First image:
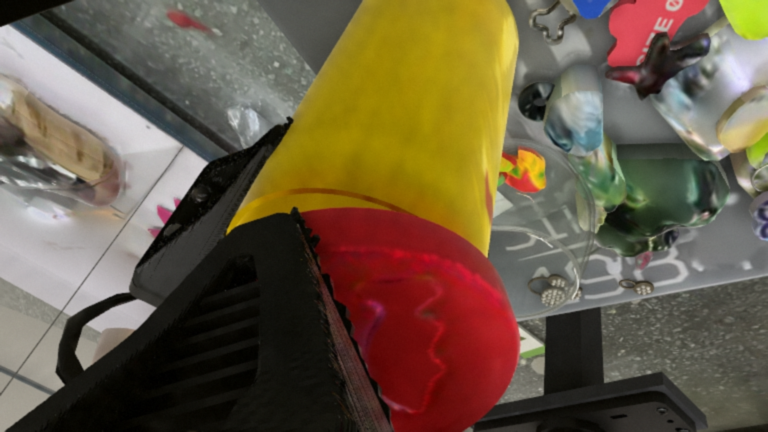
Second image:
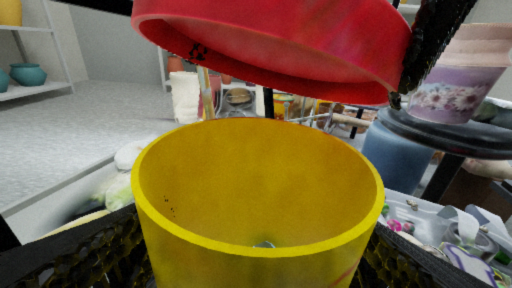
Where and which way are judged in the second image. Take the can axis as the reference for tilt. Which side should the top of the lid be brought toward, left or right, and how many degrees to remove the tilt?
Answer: Left, 10.6°

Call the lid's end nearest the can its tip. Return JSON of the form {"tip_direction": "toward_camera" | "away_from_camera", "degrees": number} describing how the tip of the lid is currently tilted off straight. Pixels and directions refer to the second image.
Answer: {"tip_direction": "toward_camera", "degrees": 15.5}

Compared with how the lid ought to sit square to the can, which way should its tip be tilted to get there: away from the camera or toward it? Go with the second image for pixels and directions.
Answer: Away from the camera

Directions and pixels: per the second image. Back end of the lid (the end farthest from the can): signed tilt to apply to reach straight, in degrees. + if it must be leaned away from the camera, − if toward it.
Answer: -15.5°

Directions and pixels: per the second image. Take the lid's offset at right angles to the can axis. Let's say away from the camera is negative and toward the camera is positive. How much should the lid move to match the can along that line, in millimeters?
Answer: +14.3 mm

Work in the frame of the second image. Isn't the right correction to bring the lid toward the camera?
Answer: Yes
